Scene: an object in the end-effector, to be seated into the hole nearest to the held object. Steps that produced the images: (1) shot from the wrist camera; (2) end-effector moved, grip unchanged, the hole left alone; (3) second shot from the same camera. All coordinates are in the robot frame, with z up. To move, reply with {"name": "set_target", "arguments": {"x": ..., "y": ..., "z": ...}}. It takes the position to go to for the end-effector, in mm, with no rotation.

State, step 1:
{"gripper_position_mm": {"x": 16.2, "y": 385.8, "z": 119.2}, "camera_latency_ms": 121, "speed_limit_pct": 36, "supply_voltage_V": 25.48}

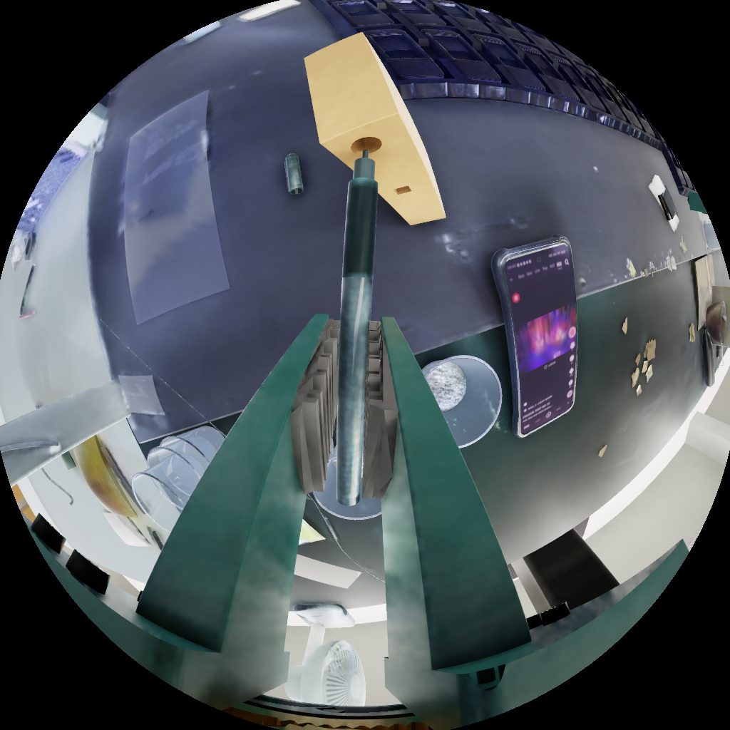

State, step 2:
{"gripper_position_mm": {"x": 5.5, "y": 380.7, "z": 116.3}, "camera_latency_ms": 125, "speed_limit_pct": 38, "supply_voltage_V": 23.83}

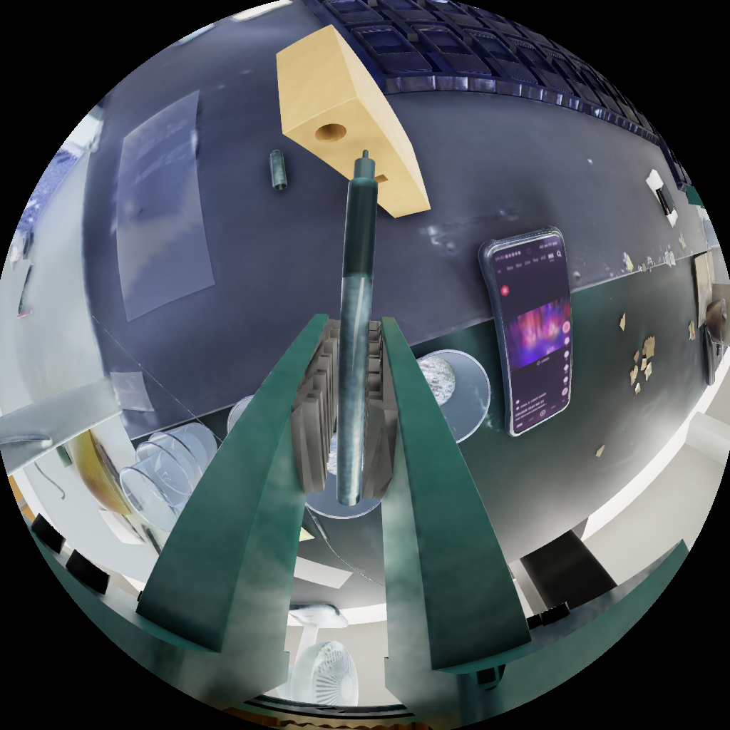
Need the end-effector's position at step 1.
{"x": 16.2, "y": 385.8, "z": 119.2}

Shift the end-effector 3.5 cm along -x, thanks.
{"name": "set_target", "arguments": {"x": -29.5, "y": 380.7, "z": 116.3}}
